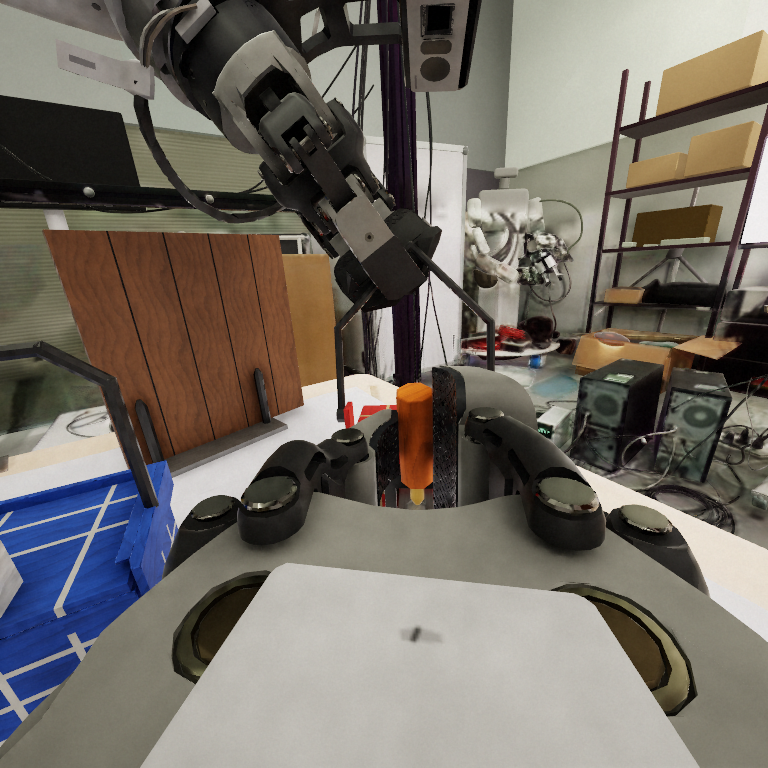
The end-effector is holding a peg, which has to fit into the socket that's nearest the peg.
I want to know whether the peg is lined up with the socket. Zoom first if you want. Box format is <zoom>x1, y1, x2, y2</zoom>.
<zoom>360, 430, 460, 530</zoom>
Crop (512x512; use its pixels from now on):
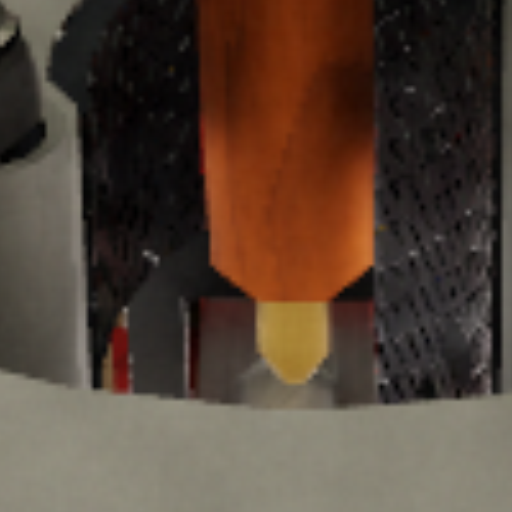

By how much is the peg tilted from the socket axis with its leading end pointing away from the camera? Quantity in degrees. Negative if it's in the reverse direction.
12

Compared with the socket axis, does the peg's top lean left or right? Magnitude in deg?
0°

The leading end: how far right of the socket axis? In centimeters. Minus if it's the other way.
0.1

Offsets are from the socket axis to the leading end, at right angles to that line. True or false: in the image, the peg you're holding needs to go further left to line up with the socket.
True
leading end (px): (294, 370)
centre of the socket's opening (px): (286, 393)
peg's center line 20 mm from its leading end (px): (289, 204)
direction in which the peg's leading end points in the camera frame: [0.07, 0.85, 0.51]
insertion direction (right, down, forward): [0.06, 0.94, 0.33]
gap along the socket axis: 0.2 cm
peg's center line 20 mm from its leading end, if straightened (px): (288, 172)
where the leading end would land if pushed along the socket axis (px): (295, 389)
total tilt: 12°
